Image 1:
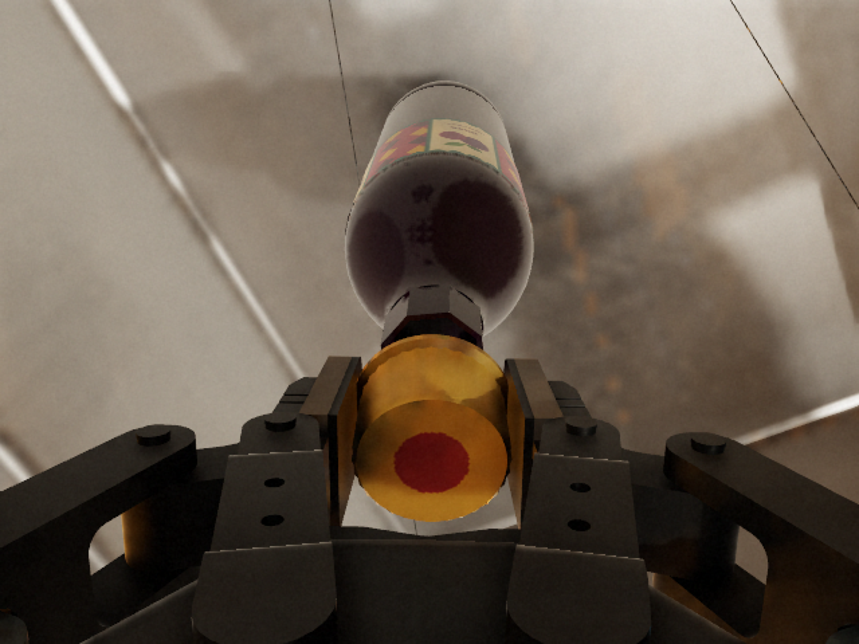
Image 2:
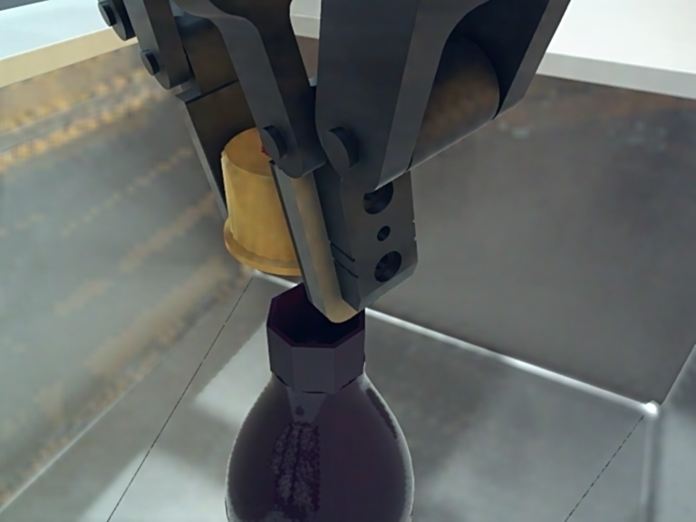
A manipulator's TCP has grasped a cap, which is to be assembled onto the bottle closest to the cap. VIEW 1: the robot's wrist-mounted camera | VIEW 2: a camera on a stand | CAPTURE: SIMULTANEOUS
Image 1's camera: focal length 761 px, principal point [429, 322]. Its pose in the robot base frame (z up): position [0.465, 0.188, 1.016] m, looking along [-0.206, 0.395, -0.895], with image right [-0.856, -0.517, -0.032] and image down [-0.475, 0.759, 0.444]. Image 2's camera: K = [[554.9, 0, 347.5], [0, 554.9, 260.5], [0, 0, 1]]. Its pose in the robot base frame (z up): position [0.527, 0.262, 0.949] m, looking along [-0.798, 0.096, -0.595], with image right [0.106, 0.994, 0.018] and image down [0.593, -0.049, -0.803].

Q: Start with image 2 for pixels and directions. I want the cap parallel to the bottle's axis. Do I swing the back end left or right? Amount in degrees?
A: 0.3° right
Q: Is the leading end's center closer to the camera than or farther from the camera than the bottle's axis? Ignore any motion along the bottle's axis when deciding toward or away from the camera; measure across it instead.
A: Closer
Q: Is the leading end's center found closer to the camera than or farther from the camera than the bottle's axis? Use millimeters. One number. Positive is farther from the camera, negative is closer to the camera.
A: -1.7
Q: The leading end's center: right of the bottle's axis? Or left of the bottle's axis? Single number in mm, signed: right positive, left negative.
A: -3.3
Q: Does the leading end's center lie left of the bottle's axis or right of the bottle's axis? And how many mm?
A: 3.3 mm left
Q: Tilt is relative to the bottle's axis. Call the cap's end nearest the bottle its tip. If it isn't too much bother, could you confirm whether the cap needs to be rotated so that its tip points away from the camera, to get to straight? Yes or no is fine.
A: Yes
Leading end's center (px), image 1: [432, 404]
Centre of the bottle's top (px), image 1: [433, 358]
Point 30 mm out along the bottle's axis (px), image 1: [429, 429]
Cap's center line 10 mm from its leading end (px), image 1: [431, 432]
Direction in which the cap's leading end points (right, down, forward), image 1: [0.01, -0.45, 0.89]
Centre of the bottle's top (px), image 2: [316, 313]
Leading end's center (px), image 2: [300, 231]
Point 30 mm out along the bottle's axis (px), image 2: [314, 211]
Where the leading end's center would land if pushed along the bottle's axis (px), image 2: [303, 318]
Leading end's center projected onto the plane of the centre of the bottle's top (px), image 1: [435, 345]
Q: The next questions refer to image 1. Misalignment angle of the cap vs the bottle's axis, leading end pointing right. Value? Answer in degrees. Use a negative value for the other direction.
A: -1.4
